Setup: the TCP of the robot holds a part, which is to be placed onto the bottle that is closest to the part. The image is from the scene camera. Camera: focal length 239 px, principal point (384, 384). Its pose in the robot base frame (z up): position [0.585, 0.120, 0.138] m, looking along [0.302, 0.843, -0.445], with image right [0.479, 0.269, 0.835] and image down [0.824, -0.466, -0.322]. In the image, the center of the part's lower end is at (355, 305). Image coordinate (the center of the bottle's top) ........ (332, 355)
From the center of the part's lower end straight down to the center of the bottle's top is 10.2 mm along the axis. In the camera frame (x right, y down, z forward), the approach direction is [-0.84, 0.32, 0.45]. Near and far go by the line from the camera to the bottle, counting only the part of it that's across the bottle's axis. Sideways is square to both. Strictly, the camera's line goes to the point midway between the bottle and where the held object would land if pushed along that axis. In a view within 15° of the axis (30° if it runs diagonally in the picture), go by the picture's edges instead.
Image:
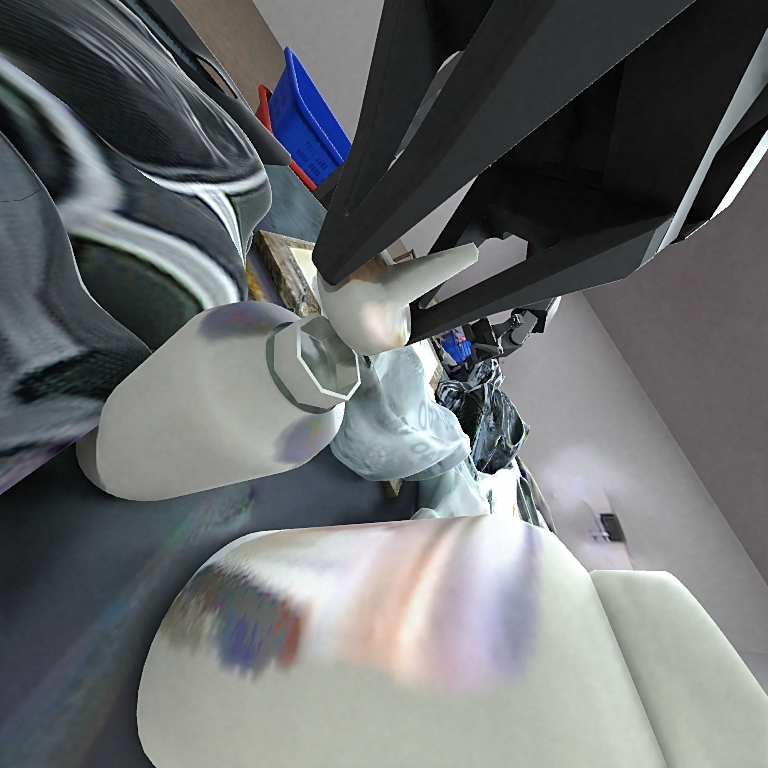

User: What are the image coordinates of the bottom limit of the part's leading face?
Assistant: (375, 353)

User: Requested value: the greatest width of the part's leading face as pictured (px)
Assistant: 114 px

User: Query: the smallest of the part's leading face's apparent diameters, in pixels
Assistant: 55 px

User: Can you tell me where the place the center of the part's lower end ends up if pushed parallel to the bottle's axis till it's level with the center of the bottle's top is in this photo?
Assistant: (333, 318)

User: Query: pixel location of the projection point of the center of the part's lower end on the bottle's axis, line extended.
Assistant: (356, 343)

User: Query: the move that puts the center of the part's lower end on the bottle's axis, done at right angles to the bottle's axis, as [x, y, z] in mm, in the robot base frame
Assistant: [10.5, -13.5, 0.0]

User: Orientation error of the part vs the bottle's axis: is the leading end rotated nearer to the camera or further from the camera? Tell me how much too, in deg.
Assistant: Further, 6 deg

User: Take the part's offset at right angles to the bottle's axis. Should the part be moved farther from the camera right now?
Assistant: No

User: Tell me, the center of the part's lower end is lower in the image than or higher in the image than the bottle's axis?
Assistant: Higher

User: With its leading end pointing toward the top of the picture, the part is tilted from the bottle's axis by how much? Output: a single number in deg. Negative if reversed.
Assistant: +6

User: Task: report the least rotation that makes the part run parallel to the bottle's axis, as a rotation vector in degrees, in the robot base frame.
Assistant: [-6, -6, 0]

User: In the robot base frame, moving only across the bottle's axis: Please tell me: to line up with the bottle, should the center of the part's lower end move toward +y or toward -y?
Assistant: -y
